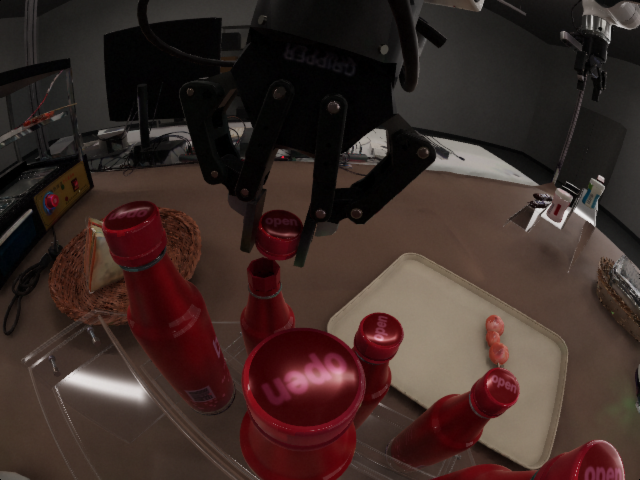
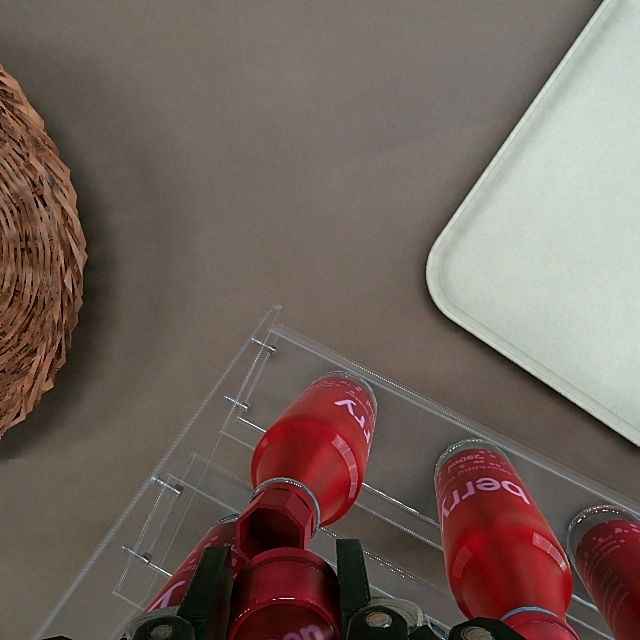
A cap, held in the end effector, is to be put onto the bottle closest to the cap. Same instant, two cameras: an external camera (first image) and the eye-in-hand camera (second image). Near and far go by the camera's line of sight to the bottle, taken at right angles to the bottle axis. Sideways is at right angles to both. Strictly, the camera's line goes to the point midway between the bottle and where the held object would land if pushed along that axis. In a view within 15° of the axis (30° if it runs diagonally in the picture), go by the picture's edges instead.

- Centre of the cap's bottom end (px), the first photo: [277, 242]
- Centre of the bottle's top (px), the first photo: [263, 267]
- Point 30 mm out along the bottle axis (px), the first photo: [261, 233]
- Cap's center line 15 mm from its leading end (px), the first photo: [280, 226]
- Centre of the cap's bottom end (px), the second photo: [286, 596]
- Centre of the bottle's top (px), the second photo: [269, 538]
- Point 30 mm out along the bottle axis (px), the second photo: [240, 591]
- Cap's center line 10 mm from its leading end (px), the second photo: [285, 624]
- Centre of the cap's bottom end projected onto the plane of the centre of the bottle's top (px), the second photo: [305, 548]
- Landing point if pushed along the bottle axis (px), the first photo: [277, 272]
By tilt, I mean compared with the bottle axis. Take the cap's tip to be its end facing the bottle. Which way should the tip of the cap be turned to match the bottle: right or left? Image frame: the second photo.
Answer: Right
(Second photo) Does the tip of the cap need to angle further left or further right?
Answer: Further right
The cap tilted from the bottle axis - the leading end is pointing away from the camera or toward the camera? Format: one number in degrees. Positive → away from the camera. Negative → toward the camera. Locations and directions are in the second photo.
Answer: -3
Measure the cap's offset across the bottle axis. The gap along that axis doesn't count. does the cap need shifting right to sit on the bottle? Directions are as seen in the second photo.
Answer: no
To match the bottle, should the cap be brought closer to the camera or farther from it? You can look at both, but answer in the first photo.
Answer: Farther
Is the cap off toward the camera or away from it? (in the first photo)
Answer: toward
